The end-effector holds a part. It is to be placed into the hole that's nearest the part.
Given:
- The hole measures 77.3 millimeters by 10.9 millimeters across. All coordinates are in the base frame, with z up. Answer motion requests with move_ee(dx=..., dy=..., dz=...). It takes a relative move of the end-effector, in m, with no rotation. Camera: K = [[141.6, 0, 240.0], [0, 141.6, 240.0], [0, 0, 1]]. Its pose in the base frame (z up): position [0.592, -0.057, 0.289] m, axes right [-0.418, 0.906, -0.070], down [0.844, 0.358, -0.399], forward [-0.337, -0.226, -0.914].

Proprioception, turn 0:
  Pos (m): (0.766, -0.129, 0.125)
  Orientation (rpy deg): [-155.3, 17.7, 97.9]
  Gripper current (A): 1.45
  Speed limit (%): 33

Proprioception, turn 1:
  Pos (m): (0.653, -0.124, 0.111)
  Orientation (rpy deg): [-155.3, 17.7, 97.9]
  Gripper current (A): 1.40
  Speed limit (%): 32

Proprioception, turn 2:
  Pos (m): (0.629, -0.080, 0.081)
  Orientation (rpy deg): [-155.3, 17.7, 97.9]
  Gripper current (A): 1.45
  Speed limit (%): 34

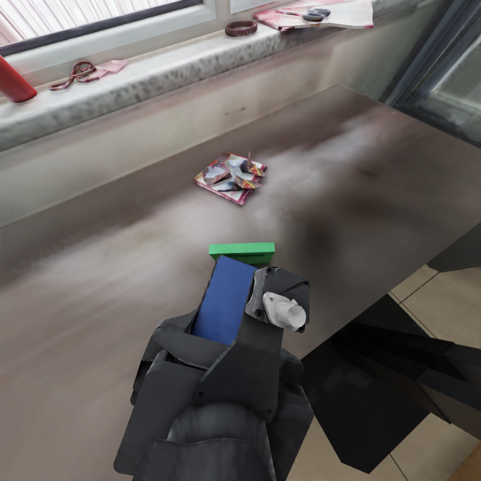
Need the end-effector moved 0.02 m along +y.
move_ee(dx=0.000, dy=0.020, dz=0.000)
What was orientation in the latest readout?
[-155.3, 17.7, 97.9]
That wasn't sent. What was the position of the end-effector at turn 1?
(0.653, -0.124, 0.111)
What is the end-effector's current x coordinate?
0.629 m
